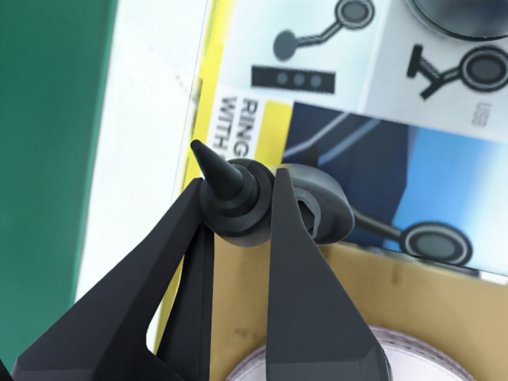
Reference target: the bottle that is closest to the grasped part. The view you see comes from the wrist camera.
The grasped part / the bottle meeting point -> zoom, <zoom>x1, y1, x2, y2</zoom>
<zoom>100, 50, 390, 340</zoom>
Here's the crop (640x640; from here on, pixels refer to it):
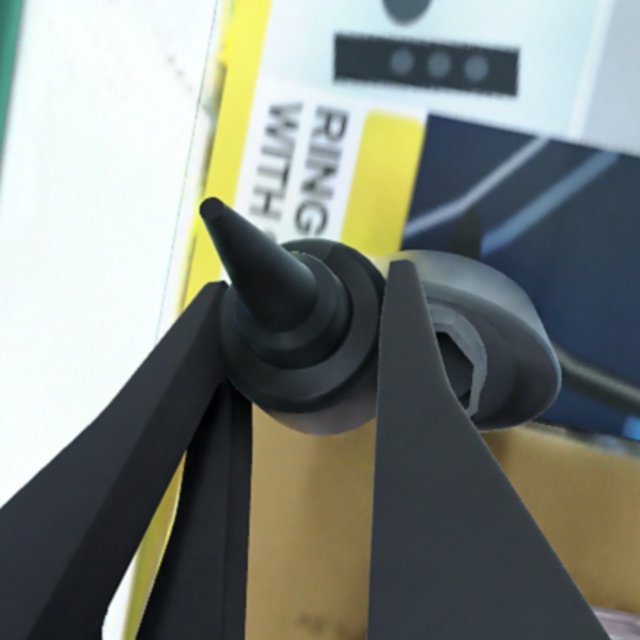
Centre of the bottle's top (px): (420, 380)
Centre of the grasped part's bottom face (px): (327, 352)
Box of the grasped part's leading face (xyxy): [246, 274, 410, 435]
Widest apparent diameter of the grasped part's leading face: 169 px
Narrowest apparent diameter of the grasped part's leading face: 156 px
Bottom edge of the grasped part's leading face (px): (317, 436)
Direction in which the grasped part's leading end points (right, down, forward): [0.22, 0.33, 0.92]
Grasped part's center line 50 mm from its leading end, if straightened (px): (246, 438)
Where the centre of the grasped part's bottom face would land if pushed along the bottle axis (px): (338, 340)

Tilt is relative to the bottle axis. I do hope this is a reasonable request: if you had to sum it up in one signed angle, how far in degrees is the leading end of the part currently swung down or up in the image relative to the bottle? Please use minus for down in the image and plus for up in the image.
-27°

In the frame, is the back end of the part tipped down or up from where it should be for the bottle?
up

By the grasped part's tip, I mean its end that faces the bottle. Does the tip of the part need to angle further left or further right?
Further left

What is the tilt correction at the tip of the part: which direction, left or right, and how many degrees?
Left, 5°

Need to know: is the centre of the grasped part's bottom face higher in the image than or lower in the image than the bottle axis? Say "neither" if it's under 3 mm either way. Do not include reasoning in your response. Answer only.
Higher

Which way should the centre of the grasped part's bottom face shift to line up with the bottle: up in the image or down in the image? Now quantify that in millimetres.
Down, 6.3 mm
